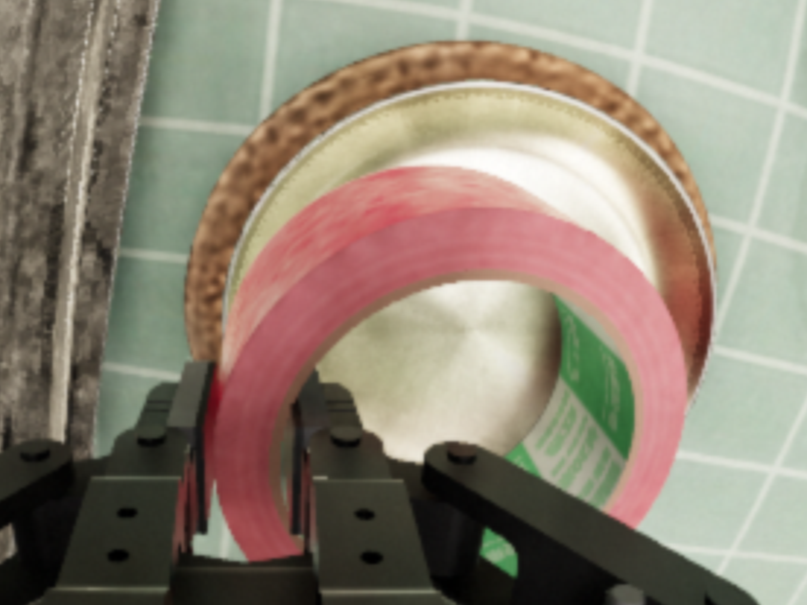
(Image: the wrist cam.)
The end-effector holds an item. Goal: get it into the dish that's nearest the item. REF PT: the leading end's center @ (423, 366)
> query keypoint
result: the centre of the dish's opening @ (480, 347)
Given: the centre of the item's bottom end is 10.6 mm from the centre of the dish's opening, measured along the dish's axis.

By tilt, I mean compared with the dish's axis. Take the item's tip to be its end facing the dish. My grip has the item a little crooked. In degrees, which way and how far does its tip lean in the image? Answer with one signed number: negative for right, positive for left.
9°
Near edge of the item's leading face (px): (373, 172)
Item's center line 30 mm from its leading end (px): (451, 427)
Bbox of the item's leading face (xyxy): [223, 164, 604, 526]
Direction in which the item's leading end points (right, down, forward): [0.00, -0.46, 0.89]
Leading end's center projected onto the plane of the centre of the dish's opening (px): (421, 348)
